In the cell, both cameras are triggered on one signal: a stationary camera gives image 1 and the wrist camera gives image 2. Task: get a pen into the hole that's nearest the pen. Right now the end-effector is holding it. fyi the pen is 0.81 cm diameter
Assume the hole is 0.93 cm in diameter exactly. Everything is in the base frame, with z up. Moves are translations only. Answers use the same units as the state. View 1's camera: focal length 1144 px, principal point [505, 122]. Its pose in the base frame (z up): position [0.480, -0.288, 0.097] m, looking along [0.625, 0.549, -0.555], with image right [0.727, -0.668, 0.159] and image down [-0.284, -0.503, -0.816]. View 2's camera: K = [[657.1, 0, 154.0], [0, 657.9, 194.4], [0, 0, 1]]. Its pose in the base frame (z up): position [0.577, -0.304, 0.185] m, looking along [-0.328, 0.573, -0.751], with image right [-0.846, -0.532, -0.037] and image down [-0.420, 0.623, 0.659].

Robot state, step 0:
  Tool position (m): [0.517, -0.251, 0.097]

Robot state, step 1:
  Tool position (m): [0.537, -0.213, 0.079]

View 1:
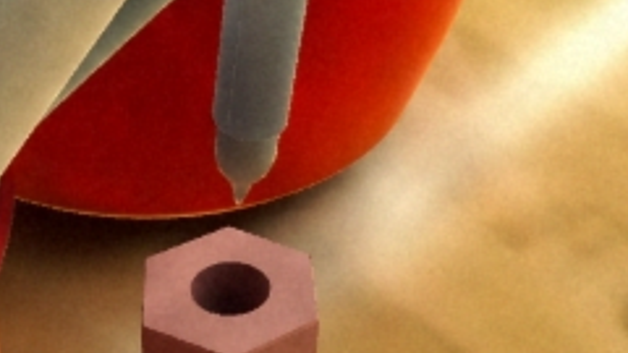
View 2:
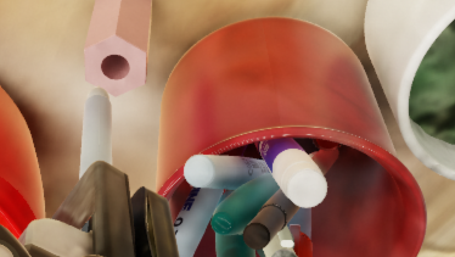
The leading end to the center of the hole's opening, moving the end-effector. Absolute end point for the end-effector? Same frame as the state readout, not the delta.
[0.534, -0.217, 0.070]

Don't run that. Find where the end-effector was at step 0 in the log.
[0.517, -0.251, 0.097]
